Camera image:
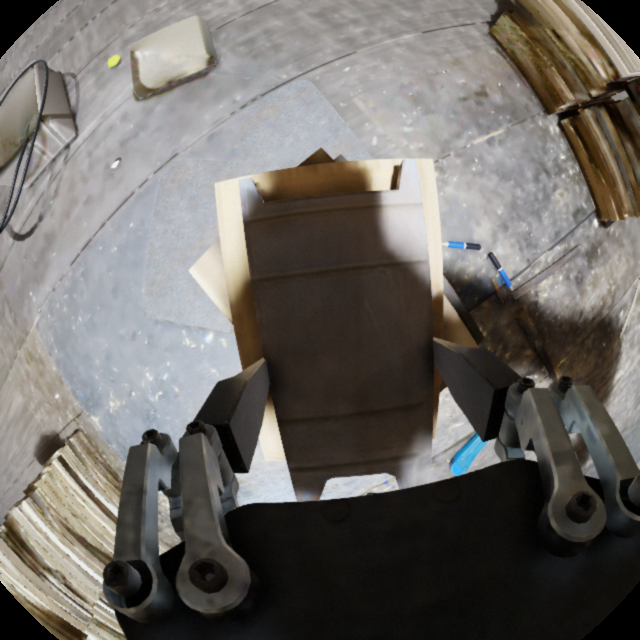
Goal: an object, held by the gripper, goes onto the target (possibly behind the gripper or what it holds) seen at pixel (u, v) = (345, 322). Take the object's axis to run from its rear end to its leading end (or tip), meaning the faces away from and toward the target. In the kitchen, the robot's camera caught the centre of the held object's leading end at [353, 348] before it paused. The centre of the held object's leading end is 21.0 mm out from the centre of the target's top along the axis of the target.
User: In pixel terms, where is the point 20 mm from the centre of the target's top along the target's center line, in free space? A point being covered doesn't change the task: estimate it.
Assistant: [348, 331]
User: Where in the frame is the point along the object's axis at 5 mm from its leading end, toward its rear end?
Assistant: [354, 349]
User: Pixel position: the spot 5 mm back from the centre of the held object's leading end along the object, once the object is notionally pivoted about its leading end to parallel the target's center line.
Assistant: [354, 351]
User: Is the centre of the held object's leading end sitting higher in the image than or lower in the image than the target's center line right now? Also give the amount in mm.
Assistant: 7 mm lower
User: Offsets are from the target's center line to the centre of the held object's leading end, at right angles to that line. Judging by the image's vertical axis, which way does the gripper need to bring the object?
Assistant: Up
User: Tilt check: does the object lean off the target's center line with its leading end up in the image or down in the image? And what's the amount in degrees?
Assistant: 7° down
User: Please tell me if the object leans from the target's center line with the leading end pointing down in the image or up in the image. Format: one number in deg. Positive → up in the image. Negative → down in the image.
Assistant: -7
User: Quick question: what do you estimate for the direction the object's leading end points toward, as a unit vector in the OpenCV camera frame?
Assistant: [0.03, -0.07, 1.00]
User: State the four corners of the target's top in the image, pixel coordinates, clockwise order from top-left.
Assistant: [213, 182], [431, 157], [446, 438], [264, 461]
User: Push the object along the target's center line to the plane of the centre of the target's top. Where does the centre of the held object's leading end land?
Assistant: [349, 336]
